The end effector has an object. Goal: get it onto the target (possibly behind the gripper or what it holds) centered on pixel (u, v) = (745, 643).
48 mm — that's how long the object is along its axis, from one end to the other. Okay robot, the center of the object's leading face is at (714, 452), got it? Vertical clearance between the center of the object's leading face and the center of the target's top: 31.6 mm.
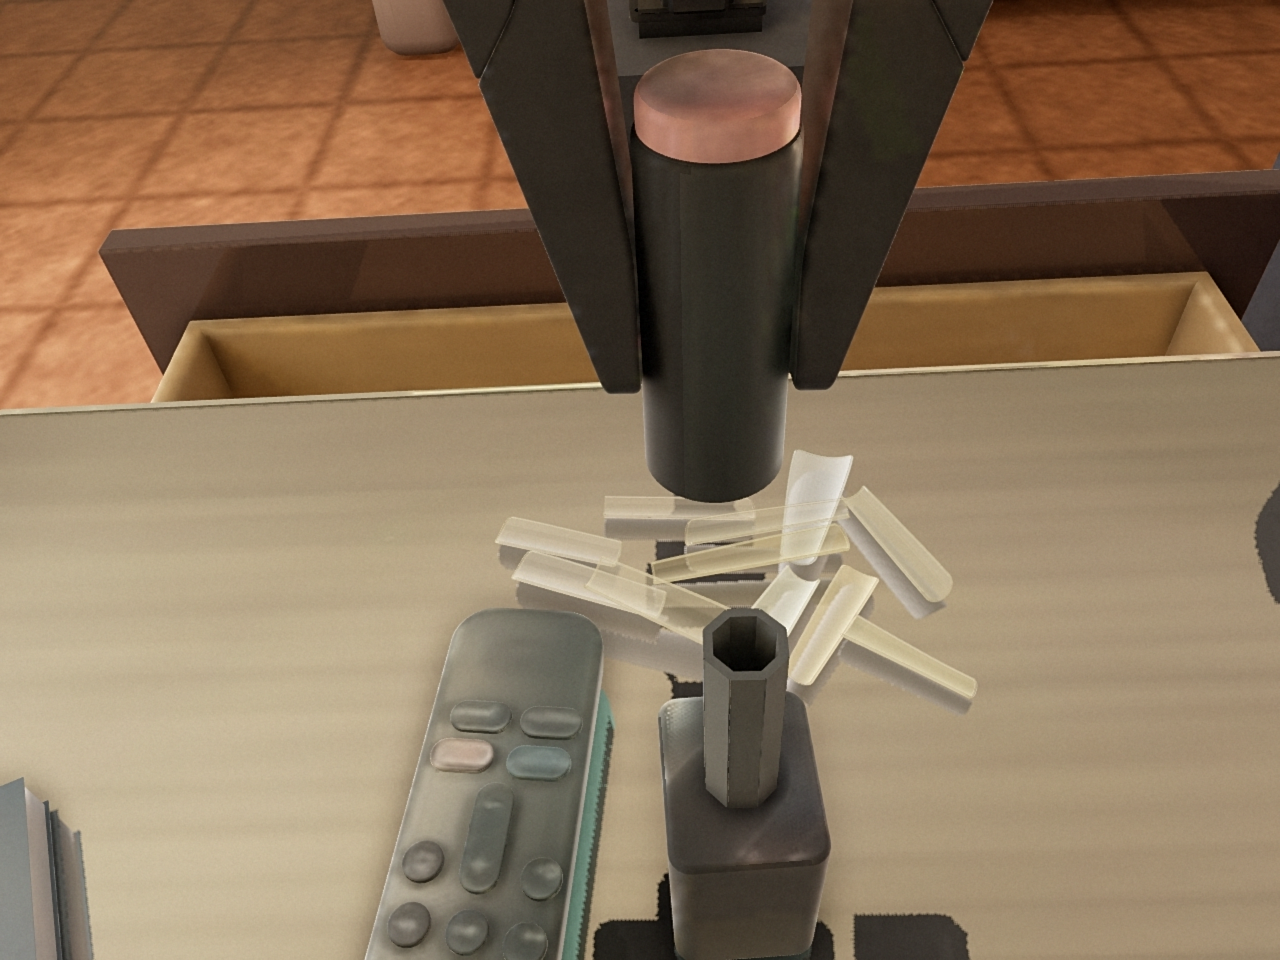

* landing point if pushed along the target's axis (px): (714, 603)
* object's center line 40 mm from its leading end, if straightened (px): (713, 157)
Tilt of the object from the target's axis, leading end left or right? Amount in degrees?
0 degrees
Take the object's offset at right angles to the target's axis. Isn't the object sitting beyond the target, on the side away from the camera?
Yes
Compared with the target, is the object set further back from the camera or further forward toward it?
Further back
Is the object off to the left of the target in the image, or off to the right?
It's off to the left.
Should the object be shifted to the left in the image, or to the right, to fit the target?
It should be shifted to the right.
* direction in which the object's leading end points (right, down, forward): [0.05, 0.69, 0.72]
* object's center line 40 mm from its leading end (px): (716, 154)
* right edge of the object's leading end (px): (783, 453)
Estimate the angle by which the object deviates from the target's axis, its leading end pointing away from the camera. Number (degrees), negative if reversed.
-1
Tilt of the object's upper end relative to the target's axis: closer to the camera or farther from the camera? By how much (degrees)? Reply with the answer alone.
farther, 1 degree
